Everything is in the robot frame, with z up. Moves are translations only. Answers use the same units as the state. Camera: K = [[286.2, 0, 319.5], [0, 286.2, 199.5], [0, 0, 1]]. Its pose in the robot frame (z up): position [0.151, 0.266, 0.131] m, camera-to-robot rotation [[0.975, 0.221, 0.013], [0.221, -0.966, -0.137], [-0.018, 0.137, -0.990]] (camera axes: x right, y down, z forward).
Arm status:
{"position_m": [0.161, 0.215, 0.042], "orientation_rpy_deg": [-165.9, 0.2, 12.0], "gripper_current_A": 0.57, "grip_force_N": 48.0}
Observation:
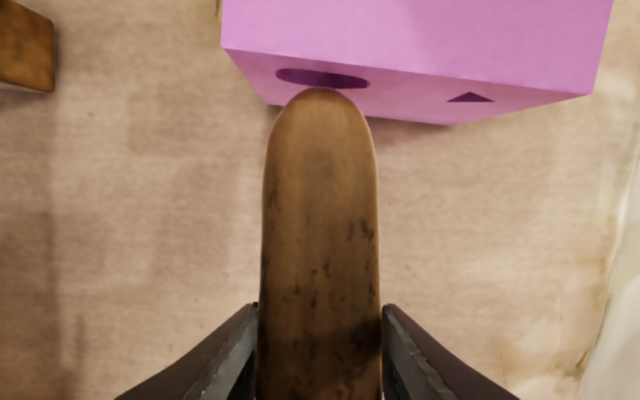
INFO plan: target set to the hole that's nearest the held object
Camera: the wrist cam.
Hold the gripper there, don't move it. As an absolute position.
[0.161, 0.215, 0.042]

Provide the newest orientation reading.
[-165.9, 0.2, 12.0]
